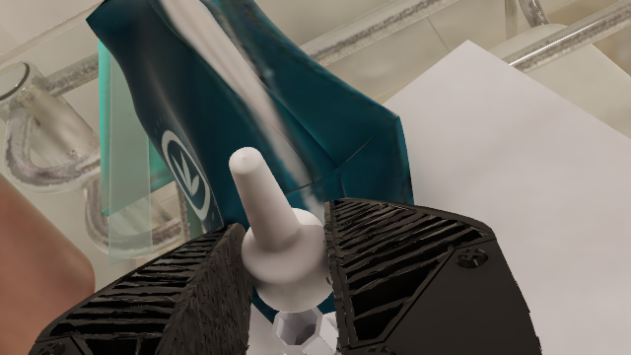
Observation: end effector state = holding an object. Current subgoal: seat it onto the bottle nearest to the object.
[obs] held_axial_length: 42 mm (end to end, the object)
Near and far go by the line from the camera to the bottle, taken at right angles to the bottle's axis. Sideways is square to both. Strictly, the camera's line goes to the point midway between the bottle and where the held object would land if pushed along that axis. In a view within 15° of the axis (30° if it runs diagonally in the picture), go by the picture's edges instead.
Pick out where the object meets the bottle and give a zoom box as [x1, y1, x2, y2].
[150, 45, 460, 355]
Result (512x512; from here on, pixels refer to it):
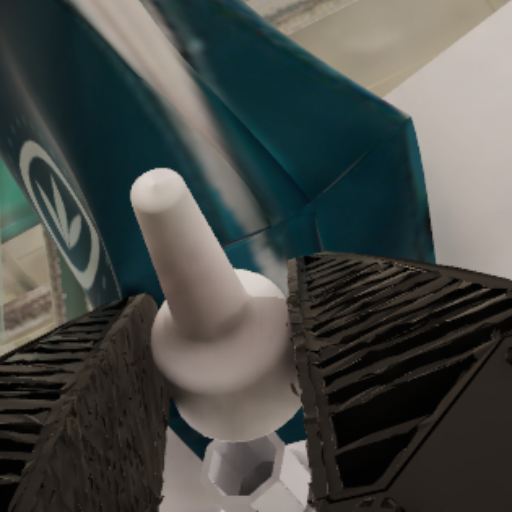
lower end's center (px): (244, 381)
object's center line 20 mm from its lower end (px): (206, 299)
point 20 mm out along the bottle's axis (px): (186, 402)
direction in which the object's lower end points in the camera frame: [0.21, 0.61, 0.76]
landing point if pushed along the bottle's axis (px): (308, 459)
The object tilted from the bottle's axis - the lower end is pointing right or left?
left
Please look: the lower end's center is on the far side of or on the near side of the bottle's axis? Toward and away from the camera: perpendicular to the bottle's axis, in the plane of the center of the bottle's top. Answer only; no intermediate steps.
near side
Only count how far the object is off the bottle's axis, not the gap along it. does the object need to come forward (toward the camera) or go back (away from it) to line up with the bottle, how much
back, 7.9 mm
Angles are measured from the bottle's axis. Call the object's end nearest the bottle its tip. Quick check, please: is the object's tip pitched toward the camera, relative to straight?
No
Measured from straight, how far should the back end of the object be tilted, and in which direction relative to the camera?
6°, away from the camera
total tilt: 10 degrees
